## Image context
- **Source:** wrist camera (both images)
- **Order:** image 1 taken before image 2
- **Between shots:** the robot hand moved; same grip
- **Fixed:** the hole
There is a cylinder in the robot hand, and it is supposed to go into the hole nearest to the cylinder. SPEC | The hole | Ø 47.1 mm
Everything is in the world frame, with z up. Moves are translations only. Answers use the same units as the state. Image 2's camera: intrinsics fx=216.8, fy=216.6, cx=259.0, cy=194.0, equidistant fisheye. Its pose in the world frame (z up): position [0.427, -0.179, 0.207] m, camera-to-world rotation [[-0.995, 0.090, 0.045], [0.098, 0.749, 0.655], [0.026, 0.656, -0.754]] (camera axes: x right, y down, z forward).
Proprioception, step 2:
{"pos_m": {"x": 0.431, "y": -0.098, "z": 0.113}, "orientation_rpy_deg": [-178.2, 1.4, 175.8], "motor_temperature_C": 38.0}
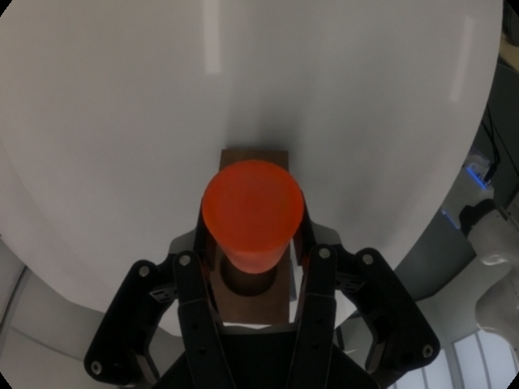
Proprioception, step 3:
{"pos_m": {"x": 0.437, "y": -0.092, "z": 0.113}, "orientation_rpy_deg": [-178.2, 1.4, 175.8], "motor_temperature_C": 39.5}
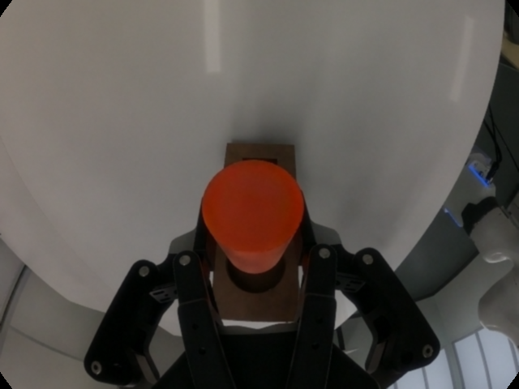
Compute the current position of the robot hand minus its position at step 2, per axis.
{"x": 0.006, "y": 0.006, "z": 0.000}
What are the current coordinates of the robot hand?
{"x": 0.437, "y": -0.092, "z": 0.113}
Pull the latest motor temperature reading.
39.5 C
